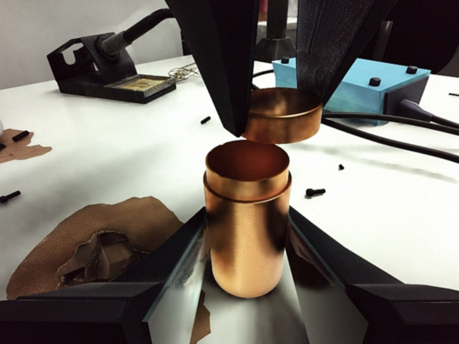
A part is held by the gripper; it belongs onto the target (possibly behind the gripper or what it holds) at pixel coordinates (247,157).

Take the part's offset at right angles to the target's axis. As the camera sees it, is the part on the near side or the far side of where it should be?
the far side

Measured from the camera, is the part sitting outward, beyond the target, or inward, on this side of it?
Outward

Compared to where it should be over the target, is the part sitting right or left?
right

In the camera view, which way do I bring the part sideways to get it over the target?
To the left
